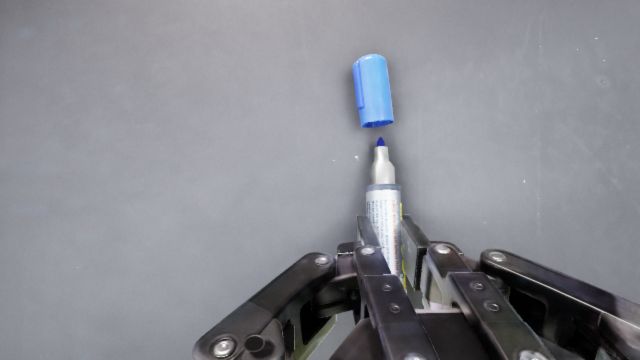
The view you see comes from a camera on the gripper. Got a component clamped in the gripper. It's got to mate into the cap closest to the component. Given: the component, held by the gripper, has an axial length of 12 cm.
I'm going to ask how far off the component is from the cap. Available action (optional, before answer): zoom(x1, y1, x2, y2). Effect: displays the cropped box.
zoom(330, 100, 430, 200)
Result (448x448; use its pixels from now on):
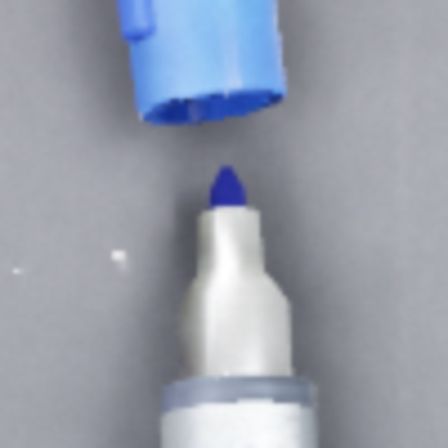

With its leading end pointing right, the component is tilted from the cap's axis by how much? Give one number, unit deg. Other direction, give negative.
+4

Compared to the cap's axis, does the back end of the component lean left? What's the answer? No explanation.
yes

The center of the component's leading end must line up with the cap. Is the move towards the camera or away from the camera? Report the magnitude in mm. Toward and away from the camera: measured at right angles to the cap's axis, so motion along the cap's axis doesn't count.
Unclear from this view: somewhere between 7.0 mm towards and 5.0 mm away. A closer look or another angle would help.

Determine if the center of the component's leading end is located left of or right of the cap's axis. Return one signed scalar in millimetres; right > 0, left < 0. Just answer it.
+0.8

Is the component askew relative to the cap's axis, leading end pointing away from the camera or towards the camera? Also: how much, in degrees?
away, 11°

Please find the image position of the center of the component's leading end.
(225, 166)

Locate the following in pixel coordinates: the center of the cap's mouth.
(211, 108)

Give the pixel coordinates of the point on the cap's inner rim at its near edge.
(210, 97)

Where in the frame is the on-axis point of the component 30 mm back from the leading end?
(237, 410)

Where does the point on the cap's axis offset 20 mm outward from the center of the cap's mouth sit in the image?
(232, 272)

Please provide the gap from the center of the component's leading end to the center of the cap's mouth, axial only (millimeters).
7.0 mm

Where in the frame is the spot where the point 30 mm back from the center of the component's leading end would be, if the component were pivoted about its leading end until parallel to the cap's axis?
(256, 412)

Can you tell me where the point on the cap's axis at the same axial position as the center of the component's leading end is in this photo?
(218, 165)
